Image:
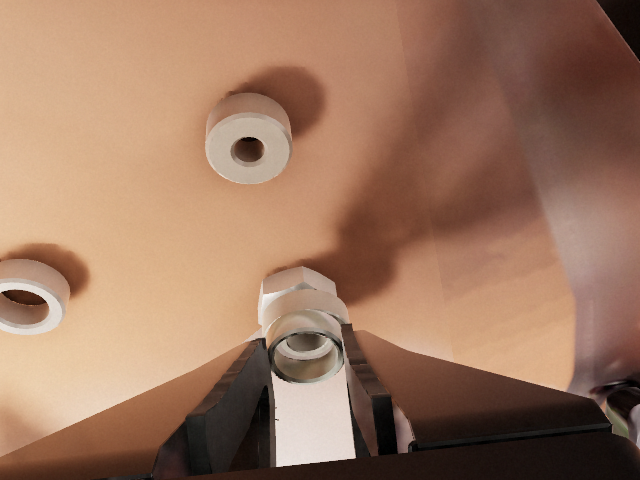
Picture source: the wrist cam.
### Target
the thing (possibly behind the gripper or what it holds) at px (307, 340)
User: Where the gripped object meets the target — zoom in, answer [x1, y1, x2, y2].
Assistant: [220, 230, 390, 400]
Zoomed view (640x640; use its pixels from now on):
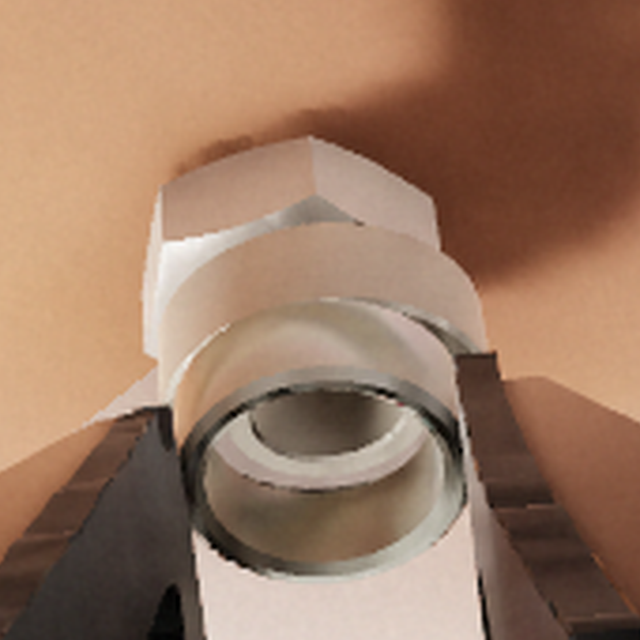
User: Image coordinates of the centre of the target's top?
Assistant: (329, 414)
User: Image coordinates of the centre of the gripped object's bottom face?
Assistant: (319, 403)
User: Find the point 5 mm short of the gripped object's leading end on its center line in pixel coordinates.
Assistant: (323, 461)
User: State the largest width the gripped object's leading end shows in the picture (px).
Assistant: 291 px
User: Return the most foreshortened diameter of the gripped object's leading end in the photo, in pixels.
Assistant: 214 px
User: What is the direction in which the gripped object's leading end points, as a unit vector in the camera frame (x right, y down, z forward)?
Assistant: [-0.06, -0.57, 0.82]
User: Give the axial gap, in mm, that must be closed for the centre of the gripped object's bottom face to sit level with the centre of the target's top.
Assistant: 5.7 mm
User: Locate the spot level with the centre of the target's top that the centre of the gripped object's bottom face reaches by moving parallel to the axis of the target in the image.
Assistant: (313, 331)
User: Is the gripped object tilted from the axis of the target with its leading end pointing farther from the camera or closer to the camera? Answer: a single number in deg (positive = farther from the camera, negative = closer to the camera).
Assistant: 8
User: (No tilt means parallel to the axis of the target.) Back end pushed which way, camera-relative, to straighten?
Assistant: Away from the camera.
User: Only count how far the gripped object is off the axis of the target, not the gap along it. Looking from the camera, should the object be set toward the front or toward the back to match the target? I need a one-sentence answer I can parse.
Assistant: It should be set toward the back.
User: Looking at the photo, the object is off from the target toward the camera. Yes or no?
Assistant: Yes
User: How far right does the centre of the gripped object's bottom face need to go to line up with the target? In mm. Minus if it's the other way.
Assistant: 0.5
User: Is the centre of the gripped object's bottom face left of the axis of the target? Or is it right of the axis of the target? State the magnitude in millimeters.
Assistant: Left, 0.5 mm
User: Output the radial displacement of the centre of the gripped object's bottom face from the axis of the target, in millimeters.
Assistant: 8.3 mm
